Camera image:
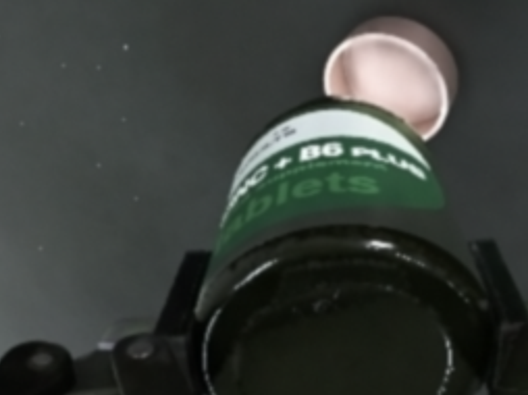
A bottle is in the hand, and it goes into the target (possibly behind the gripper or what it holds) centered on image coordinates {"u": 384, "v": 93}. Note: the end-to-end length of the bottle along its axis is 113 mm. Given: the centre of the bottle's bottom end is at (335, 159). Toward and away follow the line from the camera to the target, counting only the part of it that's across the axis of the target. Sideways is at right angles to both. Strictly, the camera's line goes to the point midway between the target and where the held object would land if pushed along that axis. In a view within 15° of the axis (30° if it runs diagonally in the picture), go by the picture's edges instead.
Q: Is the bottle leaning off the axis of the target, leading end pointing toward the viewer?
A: No

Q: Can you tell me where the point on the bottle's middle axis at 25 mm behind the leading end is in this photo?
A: (337, 189)

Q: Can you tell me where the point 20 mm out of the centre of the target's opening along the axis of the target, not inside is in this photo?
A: (365, 119)

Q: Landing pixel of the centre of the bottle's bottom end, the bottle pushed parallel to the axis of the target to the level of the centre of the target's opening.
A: (382, 92)
